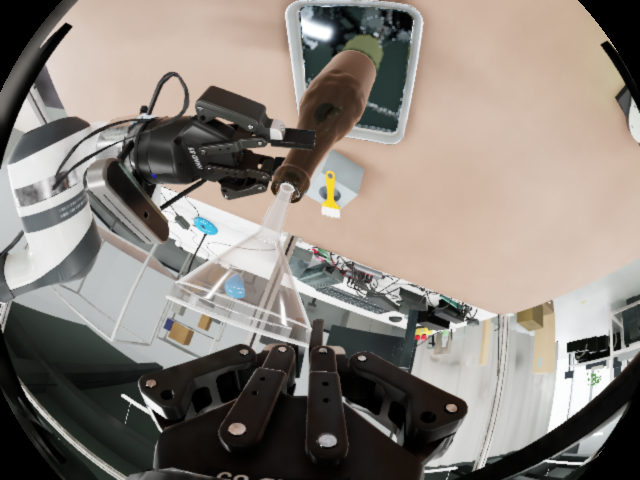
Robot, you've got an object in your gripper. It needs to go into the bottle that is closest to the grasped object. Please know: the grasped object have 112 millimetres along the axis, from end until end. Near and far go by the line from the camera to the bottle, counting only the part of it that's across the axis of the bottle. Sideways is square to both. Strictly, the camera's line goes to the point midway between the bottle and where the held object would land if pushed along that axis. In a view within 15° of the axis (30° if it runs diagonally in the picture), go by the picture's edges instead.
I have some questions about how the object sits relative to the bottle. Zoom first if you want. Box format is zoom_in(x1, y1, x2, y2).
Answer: zoom_in(240, 160, 340, 260)
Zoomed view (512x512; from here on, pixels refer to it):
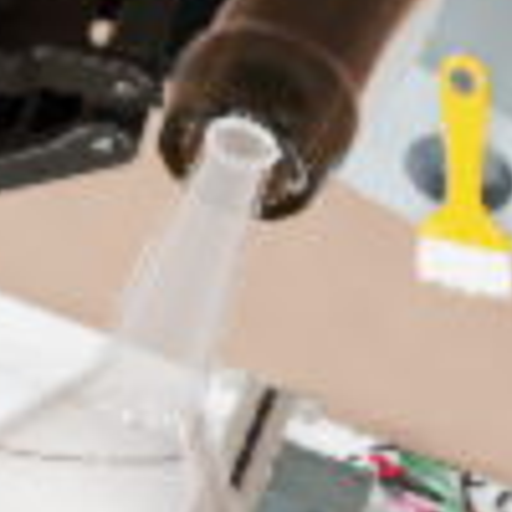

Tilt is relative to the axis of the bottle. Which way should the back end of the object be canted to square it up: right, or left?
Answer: It should be canted left.

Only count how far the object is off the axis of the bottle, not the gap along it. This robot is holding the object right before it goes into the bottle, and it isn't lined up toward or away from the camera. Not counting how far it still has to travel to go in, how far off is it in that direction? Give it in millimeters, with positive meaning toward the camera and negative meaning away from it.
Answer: +10.4 mm

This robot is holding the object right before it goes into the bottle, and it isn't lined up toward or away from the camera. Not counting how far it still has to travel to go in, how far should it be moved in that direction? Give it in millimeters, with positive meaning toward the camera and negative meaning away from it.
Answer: -10.4 mm

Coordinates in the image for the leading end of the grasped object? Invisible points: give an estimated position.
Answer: [243, 140]

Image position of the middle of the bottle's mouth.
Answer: [234, 165]

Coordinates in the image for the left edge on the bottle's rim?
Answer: [180, 138]

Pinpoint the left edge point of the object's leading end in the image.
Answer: [206, 124]

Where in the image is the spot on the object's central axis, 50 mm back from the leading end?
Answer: [132, 420]

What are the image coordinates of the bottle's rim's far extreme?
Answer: [219, 196]

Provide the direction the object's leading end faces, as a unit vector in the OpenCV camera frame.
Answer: [0.24, -0.87, 0.43]

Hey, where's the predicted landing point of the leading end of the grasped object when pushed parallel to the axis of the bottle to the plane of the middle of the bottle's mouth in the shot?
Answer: [248, 129]

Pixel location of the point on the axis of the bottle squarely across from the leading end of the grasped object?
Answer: [229, 176]
